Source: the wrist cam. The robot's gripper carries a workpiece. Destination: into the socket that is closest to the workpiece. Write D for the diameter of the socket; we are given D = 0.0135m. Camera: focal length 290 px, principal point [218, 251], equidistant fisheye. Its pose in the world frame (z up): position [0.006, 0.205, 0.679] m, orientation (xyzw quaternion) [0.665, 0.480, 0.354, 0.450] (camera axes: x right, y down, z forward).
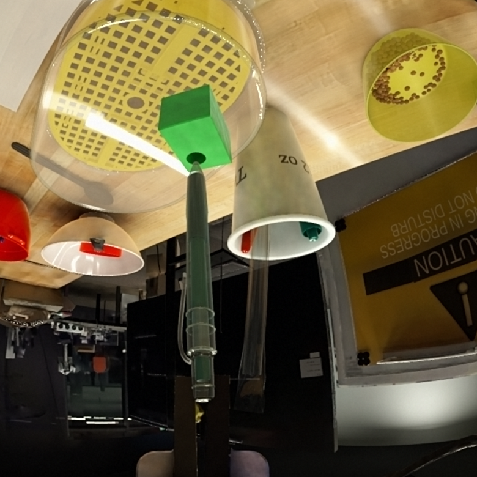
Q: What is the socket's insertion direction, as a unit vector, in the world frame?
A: [0.00, 0.00, -1.00]
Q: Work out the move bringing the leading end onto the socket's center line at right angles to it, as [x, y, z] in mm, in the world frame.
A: [7.8, -2.9, 0.0]
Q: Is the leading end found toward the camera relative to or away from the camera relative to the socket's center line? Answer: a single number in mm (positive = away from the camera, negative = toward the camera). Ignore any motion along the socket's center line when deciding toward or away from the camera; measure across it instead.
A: -8.3
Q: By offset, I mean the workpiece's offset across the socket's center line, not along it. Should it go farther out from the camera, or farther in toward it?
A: Farther out from the camera, 8.3 mm.
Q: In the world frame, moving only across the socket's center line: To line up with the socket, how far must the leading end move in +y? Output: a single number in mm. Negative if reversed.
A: -2.9
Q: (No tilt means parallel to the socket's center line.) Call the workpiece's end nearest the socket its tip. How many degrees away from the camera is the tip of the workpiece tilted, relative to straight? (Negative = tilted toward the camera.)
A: 21°
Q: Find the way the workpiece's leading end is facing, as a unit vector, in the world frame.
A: [0.33, -0.13, -0.94]
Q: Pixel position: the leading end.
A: [196, 162]
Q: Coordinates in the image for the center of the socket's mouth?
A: [196, 158]
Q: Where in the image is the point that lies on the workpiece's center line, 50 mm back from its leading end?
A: [196, 215]
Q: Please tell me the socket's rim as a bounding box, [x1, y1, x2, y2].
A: [186, 152, 206, 164]
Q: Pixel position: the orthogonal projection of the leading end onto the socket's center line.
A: [196, 170]
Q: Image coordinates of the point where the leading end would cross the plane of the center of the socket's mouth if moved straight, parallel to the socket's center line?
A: [196, 150]
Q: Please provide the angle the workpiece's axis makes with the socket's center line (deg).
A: 21 deg
